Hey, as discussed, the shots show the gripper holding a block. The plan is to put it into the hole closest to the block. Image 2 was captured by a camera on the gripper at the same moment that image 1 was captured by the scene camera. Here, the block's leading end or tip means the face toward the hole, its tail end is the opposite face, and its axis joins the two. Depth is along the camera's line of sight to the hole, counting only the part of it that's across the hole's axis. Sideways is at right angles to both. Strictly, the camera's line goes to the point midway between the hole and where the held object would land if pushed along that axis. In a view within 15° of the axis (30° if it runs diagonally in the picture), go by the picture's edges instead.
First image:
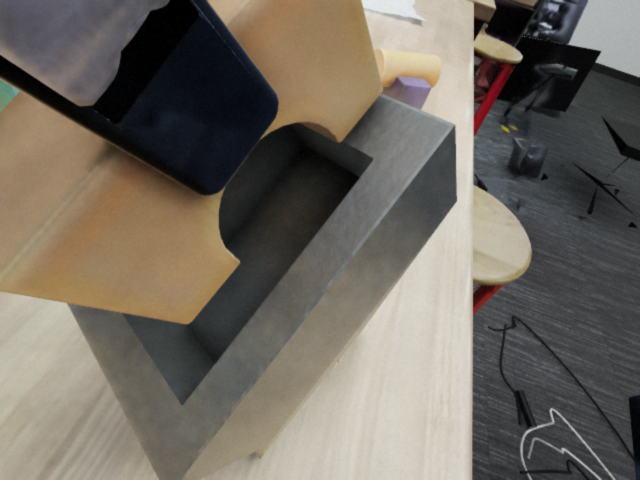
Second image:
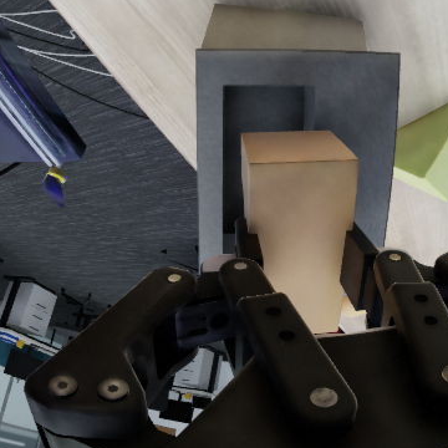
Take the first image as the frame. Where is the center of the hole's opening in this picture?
(232, 239)

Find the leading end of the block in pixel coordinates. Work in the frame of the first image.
(245, 172)

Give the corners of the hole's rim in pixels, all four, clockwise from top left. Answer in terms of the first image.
(273, 103), (374, 158), (182, 407), (117, 305)

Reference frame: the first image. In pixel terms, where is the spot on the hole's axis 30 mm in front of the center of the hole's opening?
(137, 195)

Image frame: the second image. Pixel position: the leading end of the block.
(283, 213)

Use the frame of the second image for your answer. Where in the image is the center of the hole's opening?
(267, 174)

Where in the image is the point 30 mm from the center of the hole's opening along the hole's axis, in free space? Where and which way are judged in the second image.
(276, 197)

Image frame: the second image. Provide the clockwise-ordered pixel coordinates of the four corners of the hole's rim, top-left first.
(222, 84), (315, 85), (306, 252), (222, 254)

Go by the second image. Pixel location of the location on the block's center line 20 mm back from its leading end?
(291, 235)

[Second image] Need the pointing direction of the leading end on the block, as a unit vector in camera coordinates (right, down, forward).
[-0.01, -0.27, 0.96]

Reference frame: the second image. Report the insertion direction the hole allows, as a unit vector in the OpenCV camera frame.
[0.01, -0.19, 0.98]

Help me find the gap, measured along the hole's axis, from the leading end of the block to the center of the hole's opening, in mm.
4.5

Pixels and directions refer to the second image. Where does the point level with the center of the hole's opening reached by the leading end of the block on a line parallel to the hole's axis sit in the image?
(281, 209)

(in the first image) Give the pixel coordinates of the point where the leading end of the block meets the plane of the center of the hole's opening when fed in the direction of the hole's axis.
(254, 179)

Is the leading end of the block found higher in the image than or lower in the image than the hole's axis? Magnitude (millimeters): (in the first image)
17.4 mm higher

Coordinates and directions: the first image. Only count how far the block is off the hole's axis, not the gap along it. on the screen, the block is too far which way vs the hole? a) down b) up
b

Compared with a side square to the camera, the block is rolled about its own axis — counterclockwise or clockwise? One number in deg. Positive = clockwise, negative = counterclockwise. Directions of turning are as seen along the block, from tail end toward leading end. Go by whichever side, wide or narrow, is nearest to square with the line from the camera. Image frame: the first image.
-7

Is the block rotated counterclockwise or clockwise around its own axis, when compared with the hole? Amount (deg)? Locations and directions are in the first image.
1 degree counterclockwise
